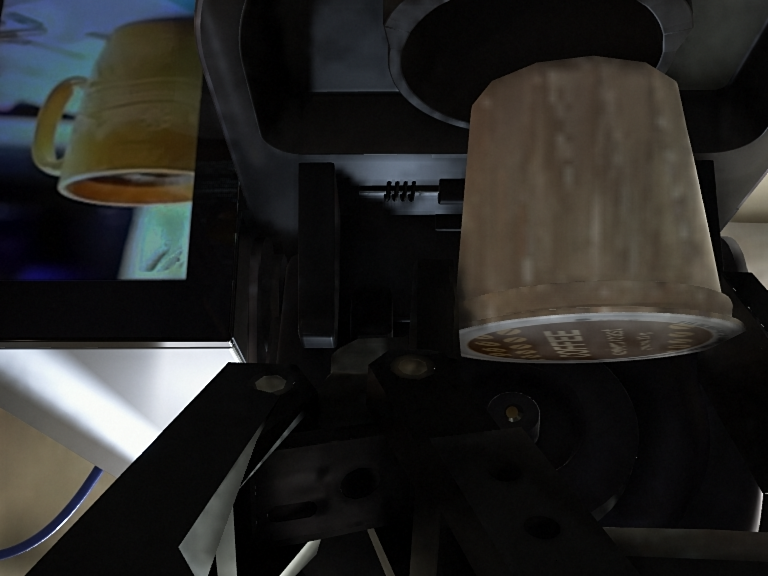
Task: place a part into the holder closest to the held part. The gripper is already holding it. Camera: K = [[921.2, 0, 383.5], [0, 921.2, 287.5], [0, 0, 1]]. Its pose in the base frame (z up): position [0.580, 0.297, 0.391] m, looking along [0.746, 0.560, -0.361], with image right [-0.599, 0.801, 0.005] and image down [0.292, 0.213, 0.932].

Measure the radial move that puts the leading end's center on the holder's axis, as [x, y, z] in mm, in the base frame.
[1.7, -8.9, 0.0]

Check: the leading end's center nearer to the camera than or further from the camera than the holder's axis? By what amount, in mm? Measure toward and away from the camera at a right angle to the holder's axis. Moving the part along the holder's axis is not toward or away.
Further, 6 mm

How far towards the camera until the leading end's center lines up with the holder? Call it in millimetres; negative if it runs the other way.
6

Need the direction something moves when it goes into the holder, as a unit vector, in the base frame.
[0.00, 0.00, -1.00]

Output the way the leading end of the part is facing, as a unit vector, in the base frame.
[-0.12, -0.09, -0.99]

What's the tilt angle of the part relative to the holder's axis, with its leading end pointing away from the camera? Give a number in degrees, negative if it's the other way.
-8.3

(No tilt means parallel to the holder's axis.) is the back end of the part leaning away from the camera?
yes

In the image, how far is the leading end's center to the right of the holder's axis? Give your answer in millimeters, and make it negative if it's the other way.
7

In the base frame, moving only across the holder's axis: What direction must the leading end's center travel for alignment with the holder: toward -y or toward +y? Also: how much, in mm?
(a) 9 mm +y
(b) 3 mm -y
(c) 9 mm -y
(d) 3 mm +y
c

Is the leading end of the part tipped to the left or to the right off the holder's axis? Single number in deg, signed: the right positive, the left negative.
1.6

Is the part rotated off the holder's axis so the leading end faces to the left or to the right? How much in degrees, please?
Right, 1.6°
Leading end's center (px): (573, 101)
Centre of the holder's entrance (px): (529, 60)
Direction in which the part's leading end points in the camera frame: [-0.01, -0.98, 0.22]
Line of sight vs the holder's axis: 55.4°
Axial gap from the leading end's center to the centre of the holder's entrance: 6 mm
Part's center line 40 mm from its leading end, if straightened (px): (592, 308)
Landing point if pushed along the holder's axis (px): (571, 72)
